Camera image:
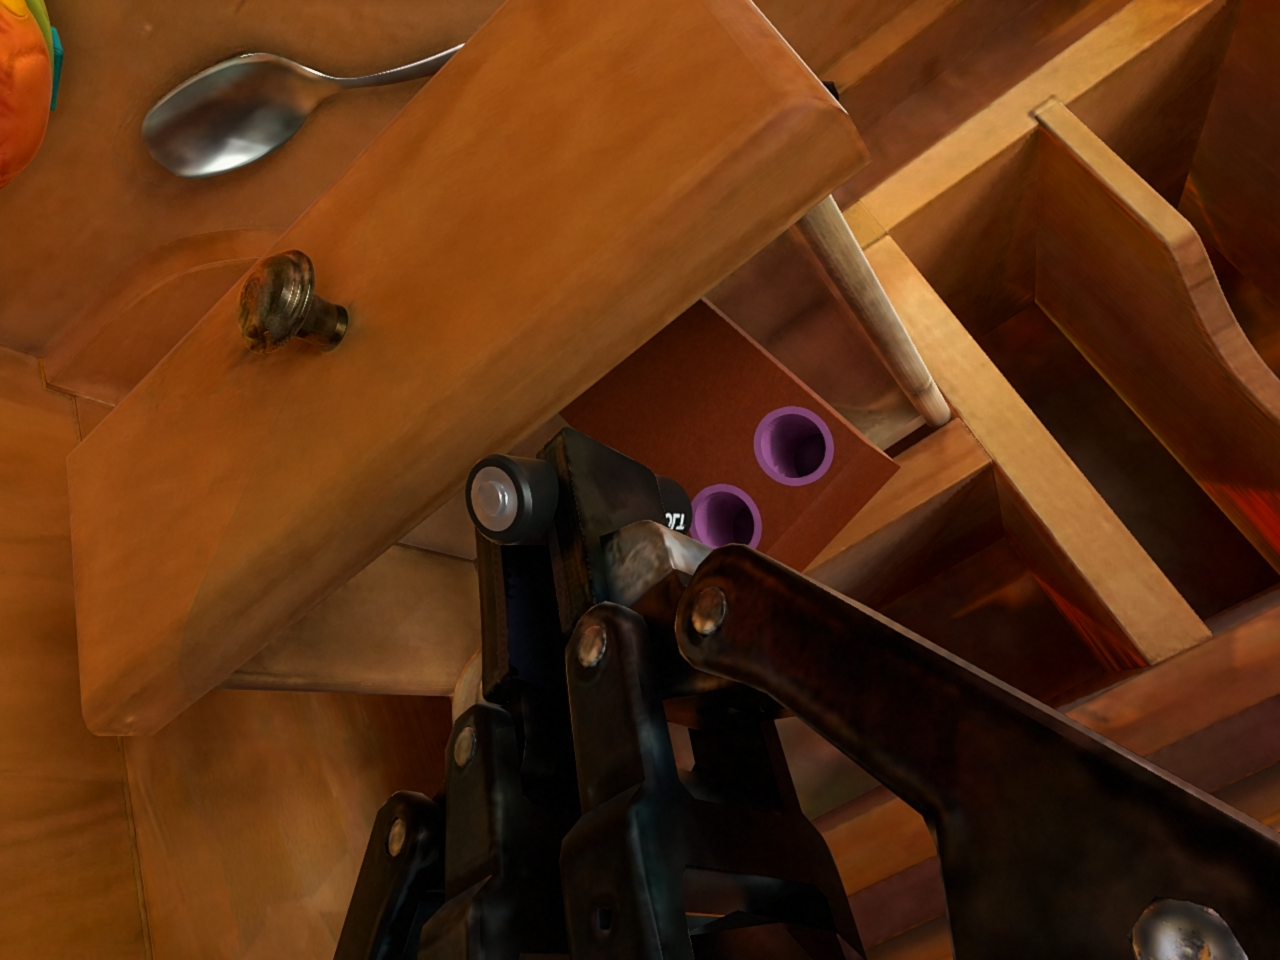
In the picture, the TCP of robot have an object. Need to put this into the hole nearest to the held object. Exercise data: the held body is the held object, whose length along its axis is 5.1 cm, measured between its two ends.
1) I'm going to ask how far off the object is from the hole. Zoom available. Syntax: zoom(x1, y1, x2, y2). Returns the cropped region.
zoom(400, 360, 760, 720)
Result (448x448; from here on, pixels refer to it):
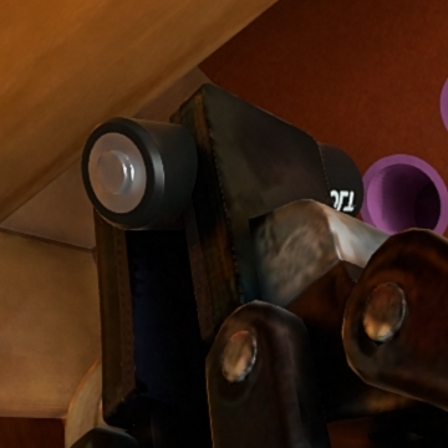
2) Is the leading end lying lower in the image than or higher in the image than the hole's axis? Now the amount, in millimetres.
0.2 mm lower
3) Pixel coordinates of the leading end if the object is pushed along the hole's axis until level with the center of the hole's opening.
(401, 203)
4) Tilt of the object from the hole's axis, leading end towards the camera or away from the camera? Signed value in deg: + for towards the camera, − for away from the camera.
1
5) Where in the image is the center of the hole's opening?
(403, 202)
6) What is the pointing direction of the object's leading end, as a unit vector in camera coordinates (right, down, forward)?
[0.57, 0.05, 0.82]
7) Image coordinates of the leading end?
(331, 185)
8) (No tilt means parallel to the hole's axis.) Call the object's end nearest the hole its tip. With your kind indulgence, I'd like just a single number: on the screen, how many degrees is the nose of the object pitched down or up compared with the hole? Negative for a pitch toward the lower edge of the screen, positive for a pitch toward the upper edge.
+7°
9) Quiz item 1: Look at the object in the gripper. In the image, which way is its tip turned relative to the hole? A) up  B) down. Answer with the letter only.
A
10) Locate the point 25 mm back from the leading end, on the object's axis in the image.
(234, 181)
